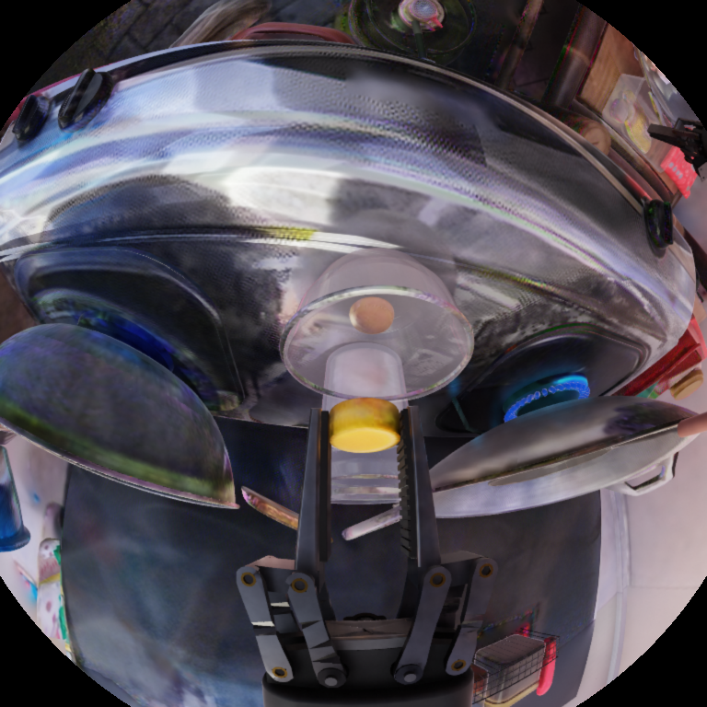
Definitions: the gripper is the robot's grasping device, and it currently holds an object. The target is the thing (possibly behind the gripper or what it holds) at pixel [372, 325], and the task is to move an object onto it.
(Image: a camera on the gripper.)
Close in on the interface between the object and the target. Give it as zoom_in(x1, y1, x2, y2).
zoom_in(270, 270, 480, 480)
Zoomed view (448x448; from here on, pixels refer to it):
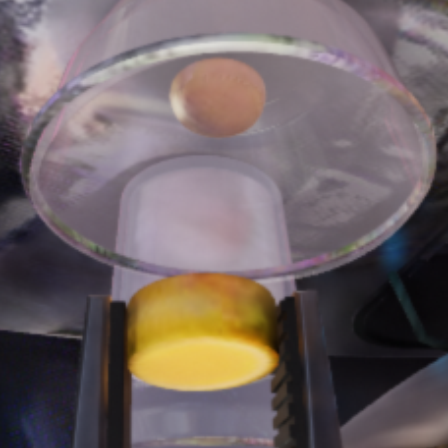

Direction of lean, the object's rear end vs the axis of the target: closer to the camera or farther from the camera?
Closer

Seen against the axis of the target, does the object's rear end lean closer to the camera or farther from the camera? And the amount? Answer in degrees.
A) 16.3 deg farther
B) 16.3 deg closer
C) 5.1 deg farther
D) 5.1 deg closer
D

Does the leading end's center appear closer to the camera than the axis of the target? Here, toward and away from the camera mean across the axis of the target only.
No
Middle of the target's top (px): (219, 118)
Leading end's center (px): (201, 306)
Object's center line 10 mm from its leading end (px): (201, 349)
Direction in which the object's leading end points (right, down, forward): [0.01, -0.77, 0.63]

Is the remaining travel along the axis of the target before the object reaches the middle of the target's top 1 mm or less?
No
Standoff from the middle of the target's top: 46.4 mm
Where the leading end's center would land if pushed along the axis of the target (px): (200, 136)
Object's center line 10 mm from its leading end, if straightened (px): (201, 350)
